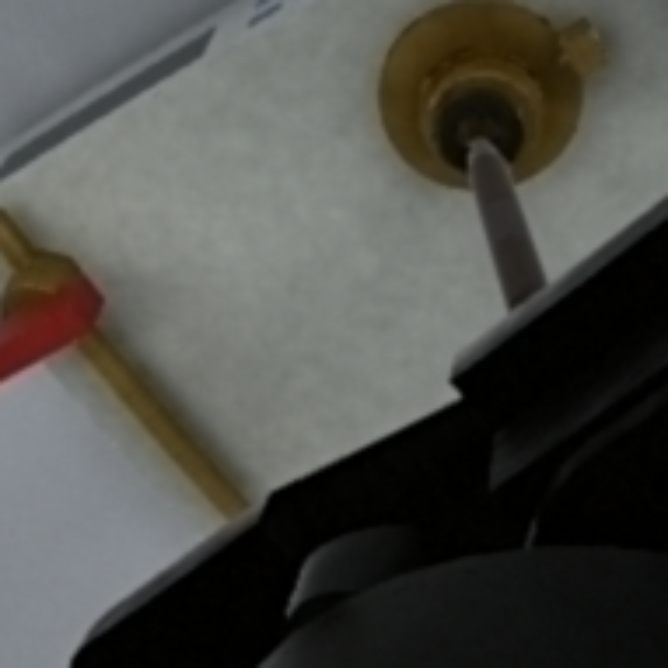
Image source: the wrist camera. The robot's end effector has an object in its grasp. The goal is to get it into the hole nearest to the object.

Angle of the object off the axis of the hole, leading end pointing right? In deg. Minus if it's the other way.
-6
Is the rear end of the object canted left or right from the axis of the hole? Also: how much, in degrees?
right, 6°
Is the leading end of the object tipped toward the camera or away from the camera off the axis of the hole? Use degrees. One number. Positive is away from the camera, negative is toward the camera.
-2
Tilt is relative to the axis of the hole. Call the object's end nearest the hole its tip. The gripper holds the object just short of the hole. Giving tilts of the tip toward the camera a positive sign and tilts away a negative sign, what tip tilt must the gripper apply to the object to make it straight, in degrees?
-2°
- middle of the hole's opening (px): (479, 138)
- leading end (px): (479, 145)
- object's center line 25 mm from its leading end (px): (499, 207)
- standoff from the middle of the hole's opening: 2.4 mm
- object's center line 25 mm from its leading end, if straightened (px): (484, 204)
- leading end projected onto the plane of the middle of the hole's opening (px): (479, 140)
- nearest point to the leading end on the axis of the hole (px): (479, 143)
